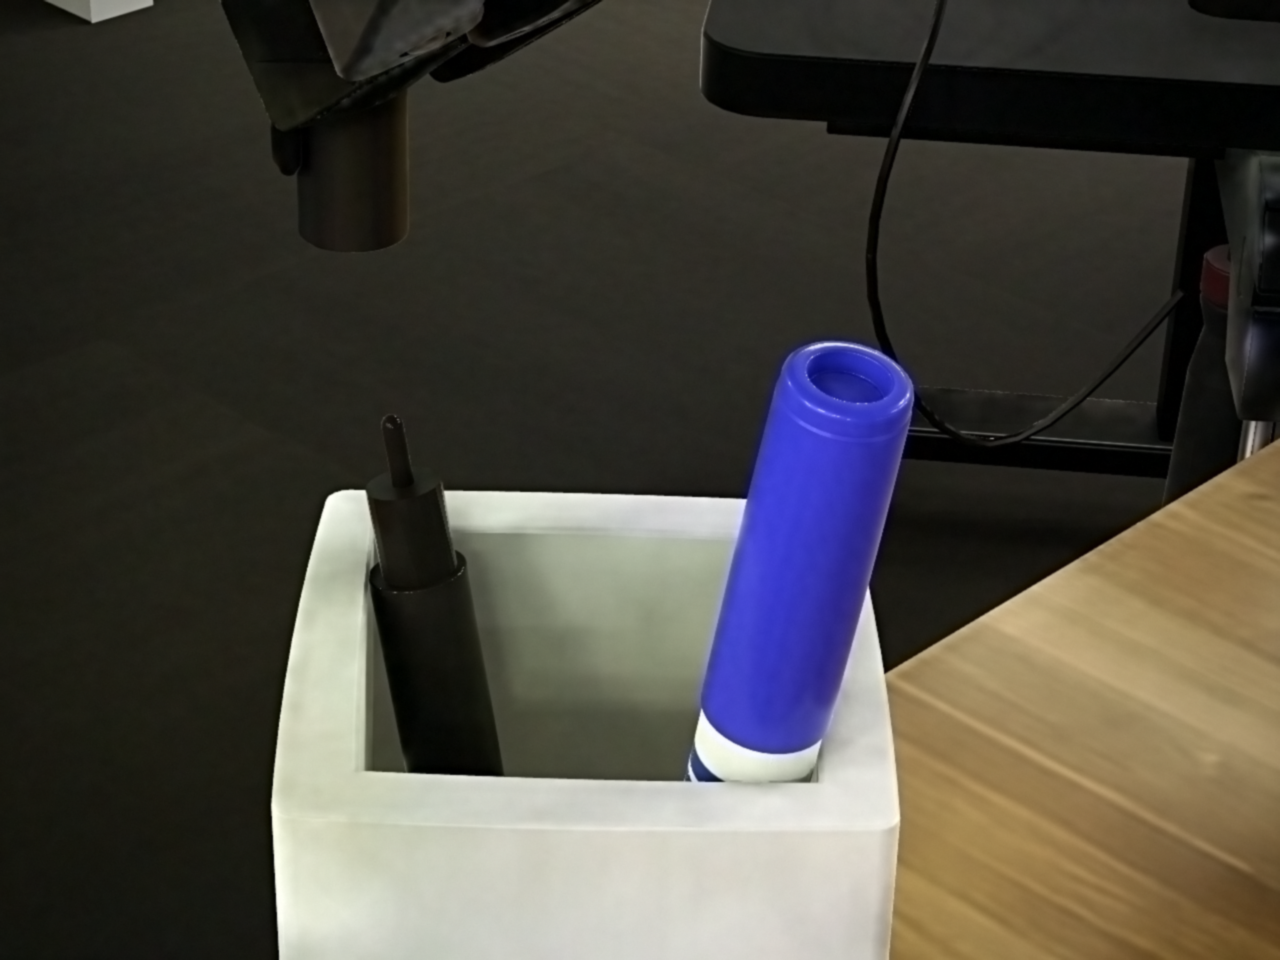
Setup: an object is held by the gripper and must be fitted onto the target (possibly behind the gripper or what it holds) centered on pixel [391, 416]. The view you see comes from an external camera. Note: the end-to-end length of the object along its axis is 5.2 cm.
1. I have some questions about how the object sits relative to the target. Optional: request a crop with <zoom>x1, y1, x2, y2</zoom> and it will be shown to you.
<zoom>60, 30, 570, 540</zoom>
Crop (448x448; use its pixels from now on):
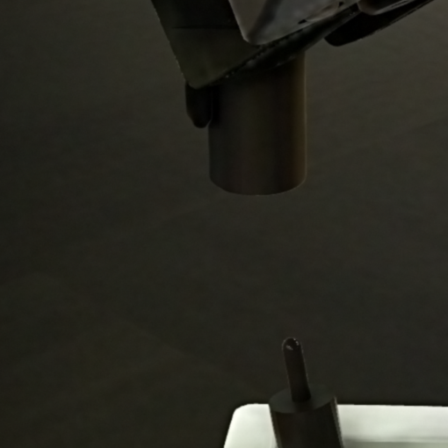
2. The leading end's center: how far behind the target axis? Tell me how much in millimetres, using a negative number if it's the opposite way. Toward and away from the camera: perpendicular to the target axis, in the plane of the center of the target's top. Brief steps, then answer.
Leading end at (258, 177), target at (291, 339)
Gap along the axis ≈ 24.5 mm
Pushed straight on, it lands at (261, 344)
Its miss has a component of 4.7 px toward the viewer
Scale that way ≈ 3.61 px/mm
Offset = 4.7 / 3.61 = 1.3 mm
=> -1.3
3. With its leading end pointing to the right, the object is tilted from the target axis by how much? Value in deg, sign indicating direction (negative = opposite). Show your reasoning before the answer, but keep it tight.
Leading end at (258, 177)
10 mm back along its center line: (256, 104)
If it were straight, that would be at (256, 104)
The difference has a component of 0.1 px to the left
At about 7.97 px/mm, that's 0.1 / 7.97 = 0.0 mm
Its back end leans asin(0.0 / 10) = 0° that way
=> 0
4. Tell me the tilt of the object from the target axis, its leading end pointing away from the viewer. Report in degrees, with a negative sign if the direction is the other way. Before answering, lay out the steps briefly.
If it were straight, the object would be seen about 65° from end-on
It's seen about 66° from end-on
Its back end leans 66 - 65 = 1° away from the viewer, so its leading end points toward the viewer
=> -1
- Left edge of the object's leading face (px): (209, 177)
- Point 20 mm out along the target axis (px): (289, 204)
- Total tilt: 1 degree
